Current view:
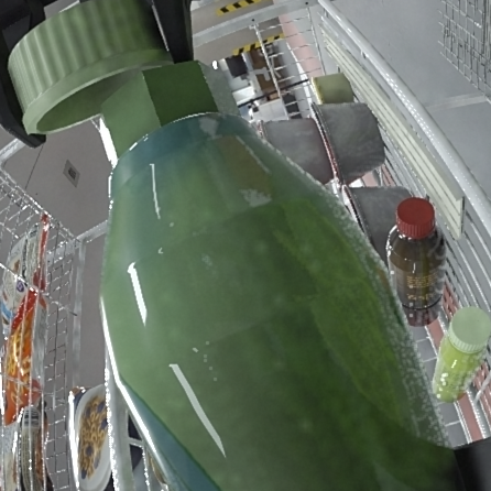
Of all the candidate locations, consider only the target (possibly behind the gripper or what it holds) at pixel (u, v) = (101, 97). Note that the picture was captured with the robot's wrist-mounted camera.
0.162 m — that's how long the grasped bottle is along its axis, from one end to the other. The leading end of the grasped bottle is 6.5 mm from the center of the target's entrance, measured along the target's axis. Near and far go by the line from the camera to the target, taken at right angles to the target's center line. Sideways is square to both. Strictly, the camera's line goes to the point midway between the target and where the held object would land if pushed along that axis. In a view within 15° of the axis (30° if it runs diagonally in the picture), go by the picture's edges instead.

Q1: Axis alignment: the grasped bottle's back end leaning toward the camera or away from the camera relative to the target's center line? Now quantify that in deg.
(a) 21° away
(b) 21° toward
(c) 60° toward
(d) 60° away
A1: b

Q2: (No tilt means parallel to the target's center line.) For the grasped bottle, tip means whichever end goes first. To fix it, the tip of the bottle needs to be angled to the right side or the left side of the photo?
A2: It needs to be angled to the left side.

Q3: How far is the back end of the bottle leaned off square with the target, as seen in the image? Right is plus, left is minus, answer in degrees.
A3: -2°
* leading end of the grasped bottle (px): (161, 102)
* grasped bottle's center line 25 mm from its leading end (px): (202, 208)
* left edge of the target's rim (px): (38, 131)
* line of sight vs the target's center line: 76°
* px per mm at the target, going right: 5.1
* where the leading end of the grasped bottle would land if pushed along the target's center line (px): (150, 75)
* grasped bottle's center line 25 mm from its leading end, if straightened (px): (205, 211)
